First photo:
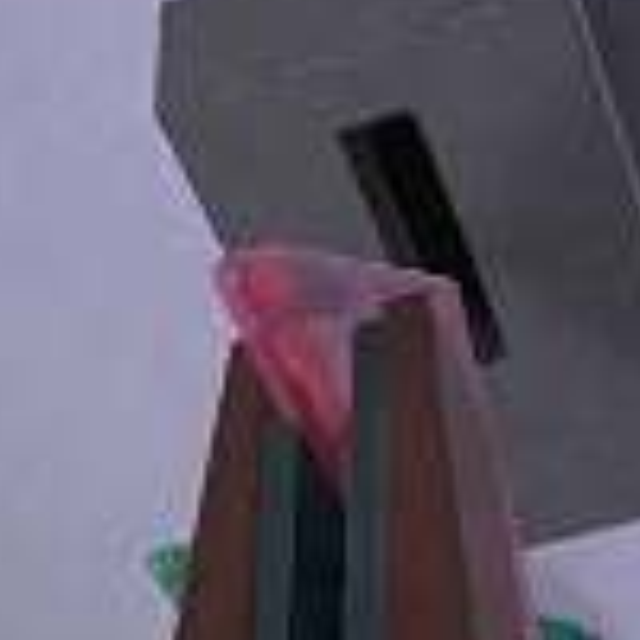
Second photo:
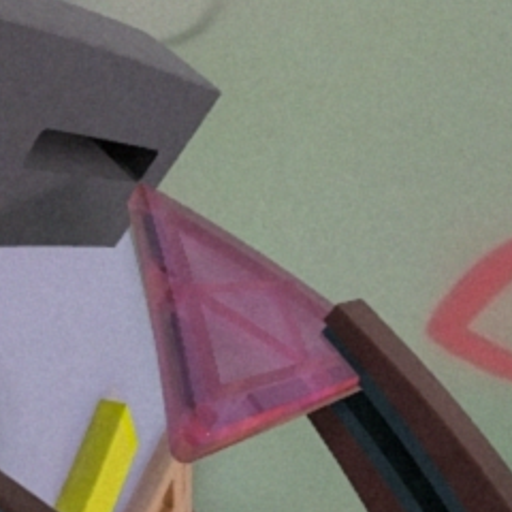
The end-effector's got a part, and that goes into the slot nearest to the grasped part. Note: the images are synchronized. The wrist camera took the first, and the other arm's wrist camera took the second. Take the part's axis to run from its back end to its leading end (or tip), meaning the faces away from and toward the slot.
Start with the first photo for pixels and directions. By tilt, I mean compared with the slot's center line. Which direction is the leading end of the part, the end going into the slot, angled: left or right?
right
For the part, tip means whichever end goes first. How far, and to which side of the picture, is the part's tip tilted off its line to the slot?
3° to the right
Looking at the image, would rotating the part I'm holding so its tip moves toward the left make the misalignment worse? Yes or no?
No
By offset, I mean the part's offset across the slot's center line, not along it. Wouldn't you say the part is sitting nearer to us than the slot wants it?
Yes
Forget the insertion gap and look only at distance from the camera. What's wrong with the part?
Too close to the camera.
